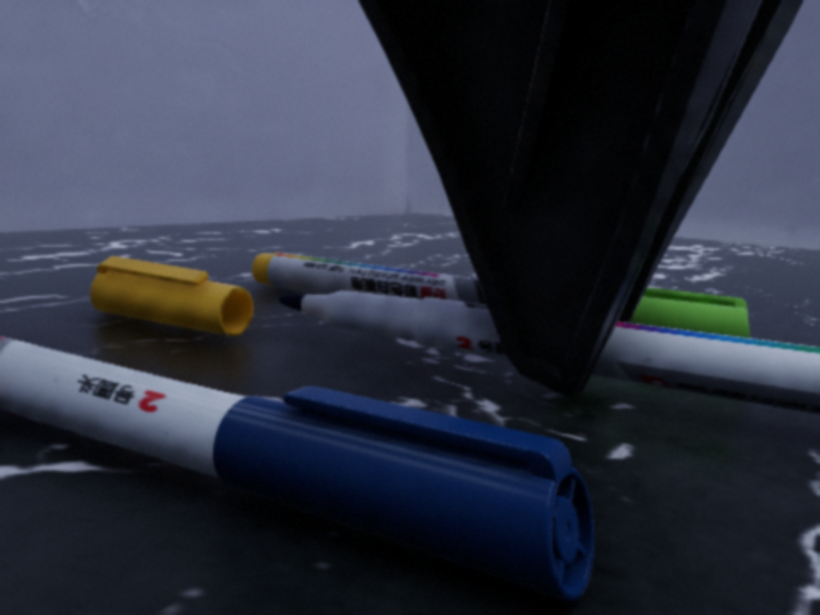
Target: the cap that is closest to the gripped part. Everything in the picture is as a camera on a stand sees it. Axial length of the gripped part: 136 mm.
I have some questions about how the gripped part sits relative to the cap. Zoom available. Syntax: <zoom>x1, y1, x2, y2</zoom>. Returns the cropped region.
<zoom>170, 220, 400, 450</zoom>
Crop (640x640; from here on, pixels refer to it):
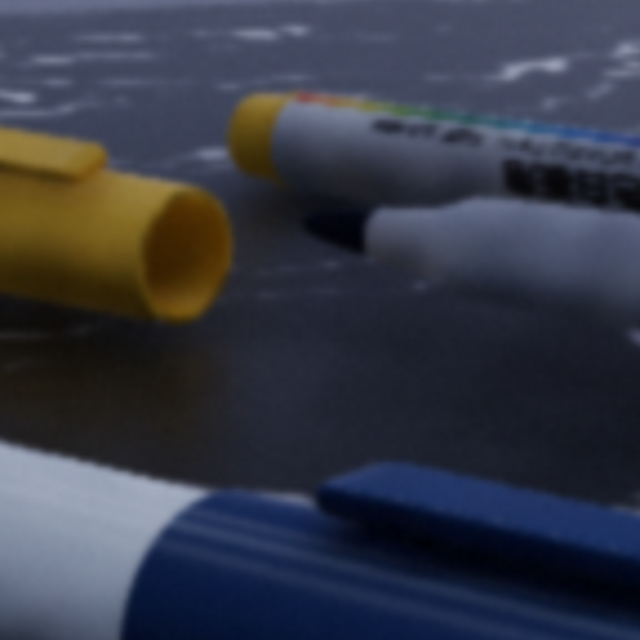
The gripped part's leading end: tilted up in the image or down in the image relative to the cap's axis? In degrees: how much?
down, 1°
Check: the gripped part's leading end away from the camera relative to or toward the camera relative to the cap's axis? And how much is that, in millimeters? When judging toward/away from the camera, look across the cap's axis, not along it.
away, 9.5 mm
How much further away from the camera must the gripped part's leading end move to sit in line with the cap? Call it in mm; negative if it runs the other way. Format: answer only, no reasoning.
-9.5
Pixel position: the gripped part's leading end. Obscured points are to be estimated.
[304, 223]
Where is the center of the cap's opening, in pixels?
[186, 256]
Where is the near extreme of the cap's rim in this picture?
[145, 249]
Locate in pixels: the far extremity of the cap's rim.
[225, 263]
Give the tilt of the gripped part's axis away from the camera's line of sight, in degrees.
52°
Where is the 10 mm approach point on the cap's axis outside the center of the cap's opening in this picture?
[287, 275]
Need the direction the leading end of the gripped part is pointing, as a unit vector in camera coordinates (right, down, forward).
[-0.87, -0.12, 0.48]
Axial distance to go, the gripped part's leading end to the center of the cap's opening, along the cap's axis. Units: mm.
3.2 mm
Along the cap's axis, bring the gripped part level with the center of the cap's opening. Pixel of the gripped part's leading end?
[273, 217]
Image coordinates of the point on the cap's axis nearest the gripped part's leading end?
[218, 262]
